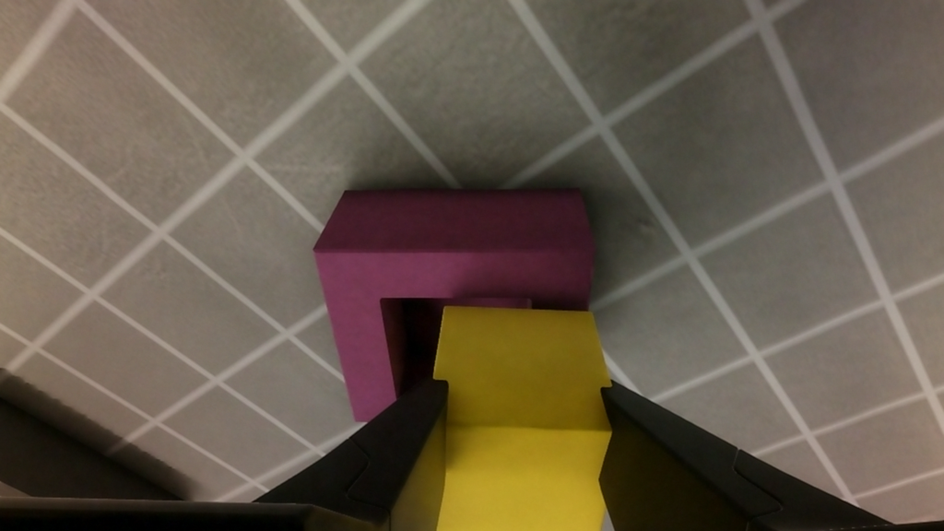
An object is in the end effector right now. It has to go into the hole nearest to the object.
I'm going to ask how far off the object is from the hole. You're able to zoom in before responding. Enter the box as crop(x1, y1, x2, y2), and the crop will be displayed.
crop(370, 121, 780, 531)
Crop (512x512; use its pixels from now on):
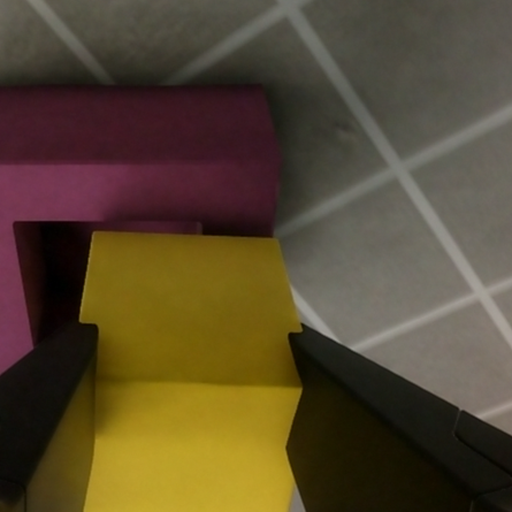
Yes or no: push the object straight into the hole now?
No. Tilt the object's back end 4° away from the camera, pivoting on its leading end. Turn it 3° counterclockwise, as seen from its back end. Shift the object 13.8 mm left and 1.2 mm away from the camera. Then push it straight in.
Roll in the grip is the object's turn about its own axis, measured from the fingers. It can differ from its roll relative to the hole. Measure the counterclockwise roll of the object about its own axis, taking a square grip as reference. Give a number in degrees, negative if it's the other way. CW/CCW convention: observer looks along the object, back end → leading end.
1
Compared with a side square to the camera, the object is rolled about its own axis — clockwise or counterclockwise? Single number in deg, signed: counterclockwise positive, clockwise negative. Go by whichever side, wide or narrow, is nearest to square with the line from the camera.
-5
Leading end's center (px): [181, 305]
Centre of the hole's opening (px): [112, 292]
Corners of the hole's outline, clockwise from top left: [11, 220], [205, 221], [199, 355], [33, 352]
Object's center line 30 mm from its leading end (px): [186, 433]
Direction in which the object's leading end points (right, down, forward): [0.04, -0.51, 0.86]
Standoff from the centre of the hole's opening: 3.9 mm
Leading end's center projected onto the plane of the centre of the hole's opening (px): [180, 291]
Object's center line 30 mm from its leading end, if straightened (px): [184, 441]
